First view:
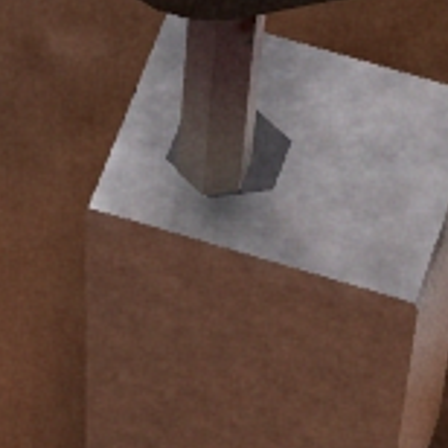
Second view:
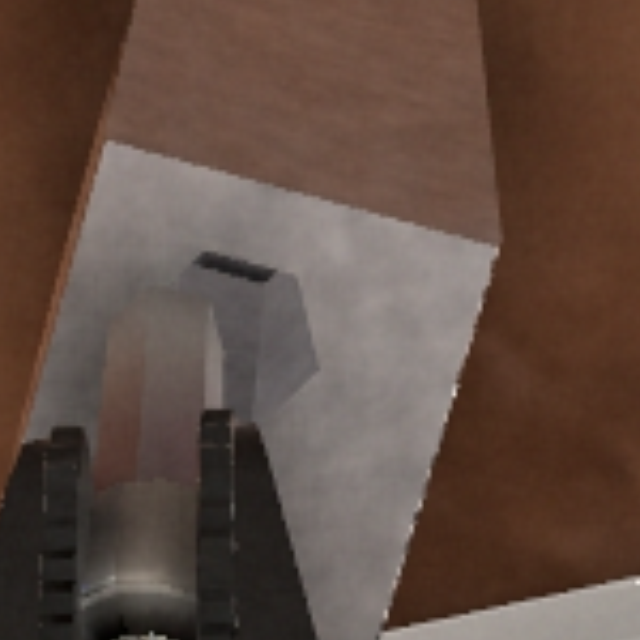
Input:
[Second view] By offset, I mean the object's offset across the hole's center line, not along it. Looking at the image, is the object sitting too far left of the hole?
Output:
Yes
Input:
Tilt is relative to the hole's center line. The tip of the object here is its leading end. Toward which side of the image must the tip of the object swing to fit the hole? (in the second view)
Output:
Right
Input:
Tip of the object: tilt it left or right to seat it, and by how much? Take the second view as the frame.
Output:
Right by 2.1°
